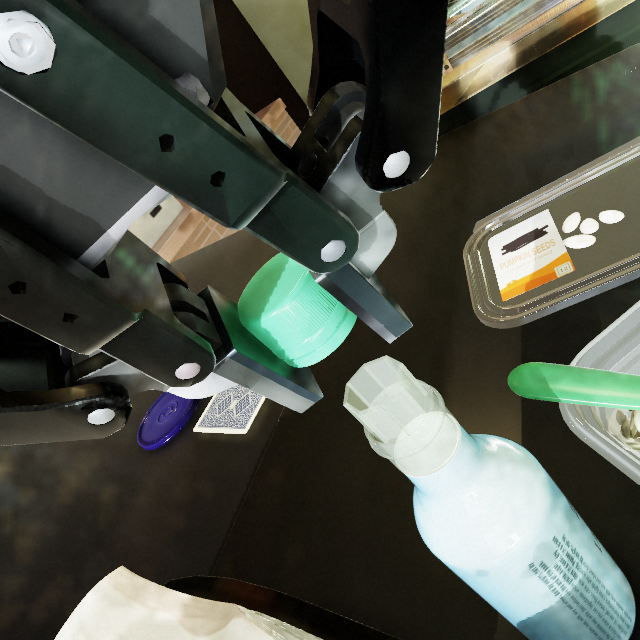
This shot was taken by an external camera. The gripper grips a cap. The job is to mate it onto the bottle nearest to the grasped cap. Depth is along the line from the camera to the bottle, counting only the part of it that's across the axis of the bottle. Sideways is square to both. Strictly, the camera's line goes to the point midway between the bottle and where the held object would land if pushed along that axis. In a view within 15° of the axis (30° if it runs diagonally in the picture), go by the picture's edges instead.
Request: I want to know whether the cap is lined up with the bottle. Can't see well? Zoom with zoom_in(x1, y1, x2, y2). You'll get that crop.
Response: zoom_in(230, 240, 470, 480)
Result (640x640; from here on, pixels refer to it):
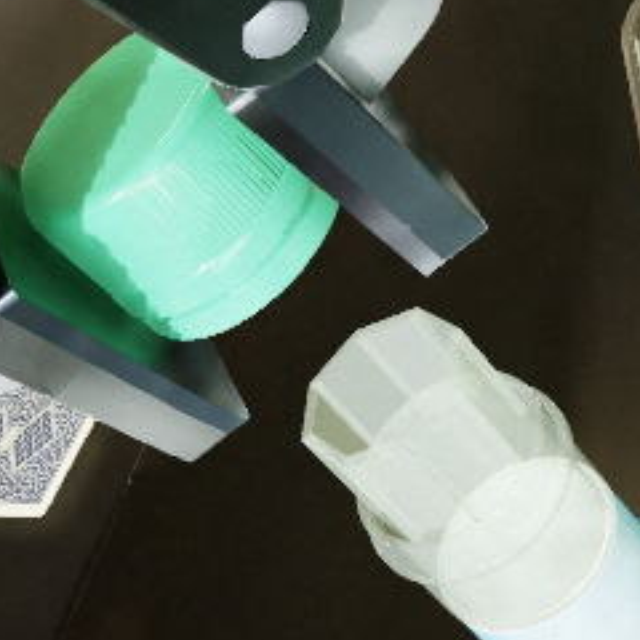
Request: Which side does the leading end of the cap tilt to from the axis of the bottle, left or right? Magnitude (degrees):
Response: 3° right
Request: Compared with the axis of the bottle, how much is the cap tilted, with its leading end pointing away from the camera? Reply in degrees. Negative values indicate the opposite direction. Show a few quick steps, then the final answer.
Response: Leading end at (240, 232)
10 mm back along its center line: (173, 169)
If it were straight, that would be at (177, 163)
The difference has a component of 1.2 px closer to the camera
At about 4.67 px/mm, that's 1.2 / 4.67 = 0.3 mm
Its tail end leans asin(0.3 / 10) = 2° that way, so its leading end points farther from the camera
=> 2
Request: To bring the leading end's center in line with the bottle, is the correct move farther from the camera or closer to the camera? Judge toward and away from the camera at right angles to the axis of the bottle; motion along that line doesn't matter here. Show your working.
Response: Leading end at (240, 232), bottle at (379, 385)
Gap along the axis ≈ 26.2 mm
Pushed straight on, it lands at (387, 391)
Its miss has a component of 9.9 px closer to the camera
Scale that way ≈ 5.87 px/mm
Offset = 9.9 / 5.87 = 1.7 mm
=> Farther
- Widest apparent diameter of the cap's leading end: 260 px
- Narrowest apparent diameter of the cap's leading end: 133 px
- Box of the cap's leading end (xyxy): [143, 131, 346, 341]
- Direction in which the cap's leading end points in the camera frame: [0.63, 0.60, 0.50]
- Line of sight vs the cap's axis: 59°
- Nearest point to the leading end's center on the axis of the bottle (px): (233, 227)
